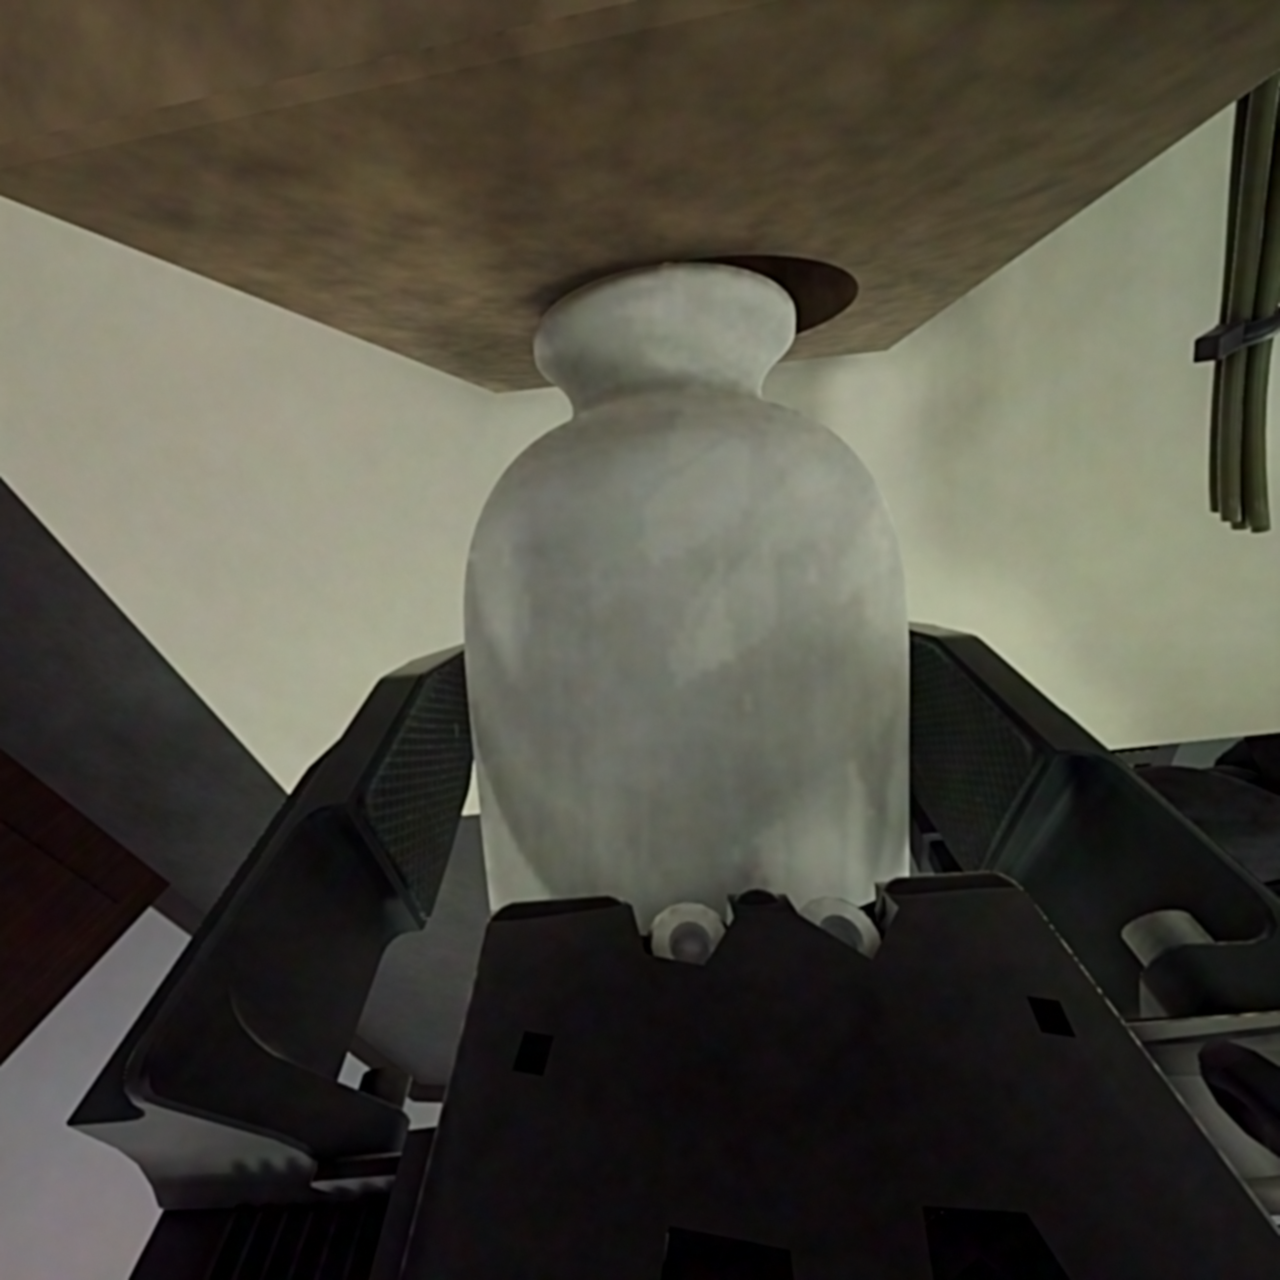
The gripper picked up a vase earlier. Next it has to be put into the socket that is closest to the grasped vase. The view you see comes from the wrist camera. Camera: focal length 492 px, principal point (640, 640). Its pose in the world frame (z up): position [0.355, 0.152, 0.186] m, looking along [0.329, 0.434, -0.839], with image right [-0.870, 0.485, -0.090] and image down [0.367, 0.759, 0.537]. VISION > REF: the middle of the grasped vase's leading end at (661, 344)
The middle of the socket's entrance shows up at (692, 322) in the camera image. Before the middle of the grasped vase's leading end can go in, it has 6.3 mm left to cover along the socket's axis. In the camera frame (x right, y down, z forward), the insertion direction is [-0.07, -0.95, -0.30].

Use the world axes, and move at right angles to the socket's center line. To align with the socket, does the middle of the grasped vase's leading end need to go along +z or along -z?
-z
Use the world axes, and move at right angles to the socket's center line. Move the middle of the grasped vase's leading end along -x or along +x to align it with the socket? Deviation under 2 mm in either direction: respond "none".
-x
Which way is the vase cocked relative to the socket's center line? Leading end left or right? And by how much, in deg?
Left, 1 degree
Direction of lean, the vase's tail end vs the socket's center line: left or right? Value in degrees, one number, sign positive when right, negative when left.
1
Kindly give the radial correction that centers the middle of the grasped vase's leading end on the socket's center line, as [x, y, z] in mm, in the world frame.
[-4.0, 5.2, -12.2]
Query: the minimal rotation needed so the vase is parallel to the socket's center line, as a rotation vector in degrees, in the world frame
[-10, 5, -1]
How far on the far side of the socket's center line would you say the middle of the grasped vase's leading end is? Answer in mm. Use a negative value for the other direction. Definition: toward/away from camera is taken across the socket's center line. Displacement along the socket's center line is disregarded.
-12.4
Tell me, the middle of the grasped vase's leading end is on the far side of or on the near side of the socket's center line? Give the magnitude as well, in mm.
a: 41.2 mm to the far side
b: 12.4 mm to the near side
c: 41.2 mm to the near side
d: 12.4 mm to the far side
b
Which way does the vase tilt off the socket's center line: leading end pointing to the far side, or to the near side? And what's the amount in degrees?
Far side, 11 degrees
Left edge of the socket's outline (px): (544, 338)
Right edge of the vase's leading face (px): (792, 328)
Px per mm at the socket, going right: 5.1
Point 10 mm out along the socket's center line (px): (694, 377)
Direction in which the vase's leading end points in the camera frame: [-0.07, -0.99, -0.11]
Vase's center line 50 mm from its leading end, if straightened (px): (676, 611)
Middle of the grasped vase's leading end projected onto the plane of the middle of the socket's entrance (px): (659, 304)
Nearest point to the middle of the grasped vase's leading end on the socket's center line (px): (694, 357)
